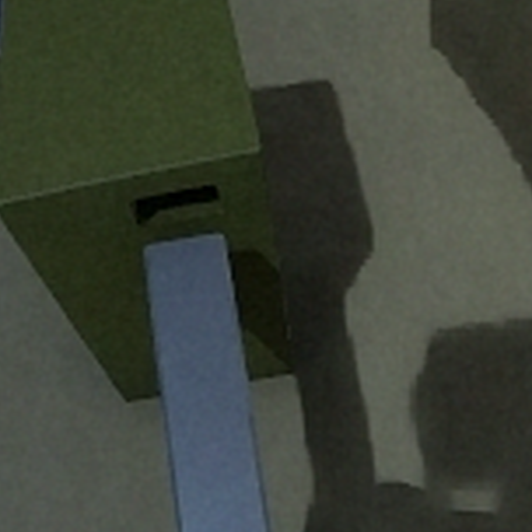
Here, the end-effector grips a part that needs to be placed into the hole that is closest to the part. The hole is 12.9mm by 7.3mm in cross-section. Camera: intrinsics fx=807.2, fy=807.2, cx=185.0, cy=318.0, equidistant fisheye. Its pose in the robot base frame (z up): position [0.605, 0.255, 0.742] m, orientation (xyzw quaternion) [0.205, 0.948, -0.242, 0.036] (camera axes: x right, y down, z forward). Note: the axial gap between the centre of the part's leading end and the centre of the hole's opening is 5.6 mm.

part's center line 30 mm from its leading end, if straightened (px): [210, 446]
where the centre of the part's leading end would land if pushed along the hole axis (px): [181, 217]

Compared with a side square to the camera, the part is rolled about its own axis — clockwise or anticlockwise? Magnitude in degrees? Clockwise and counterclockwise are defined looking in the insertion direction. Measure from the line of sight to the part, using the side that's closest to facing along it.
anticlockwise, 3 degrees
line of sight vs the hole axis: 54 degrees
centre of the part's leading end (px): [185, 248]

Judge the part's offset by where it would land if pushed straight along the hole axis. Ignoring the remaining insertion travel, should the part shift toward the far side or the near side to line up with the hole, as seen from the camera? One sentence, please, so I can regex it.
It should shift toward the near side.

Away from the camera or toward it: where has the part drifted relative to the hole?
Away from it
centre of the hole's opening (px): [176, 206]

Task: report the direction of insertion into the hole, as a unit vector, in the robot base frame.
[-0.27, -0.96, 0.00]
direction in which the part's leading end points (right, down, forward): [-0.12, -0.91, 0.39]

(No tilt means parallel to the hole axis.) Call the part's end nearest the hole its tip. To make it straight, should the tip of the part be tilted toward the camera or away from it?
The tip should be tilted 5° away from the camera.
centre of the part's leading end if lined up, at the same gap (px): [180, 238]

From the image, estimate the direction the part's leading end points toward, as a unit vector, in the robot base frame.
[-0.27, -0.96, 0.08]
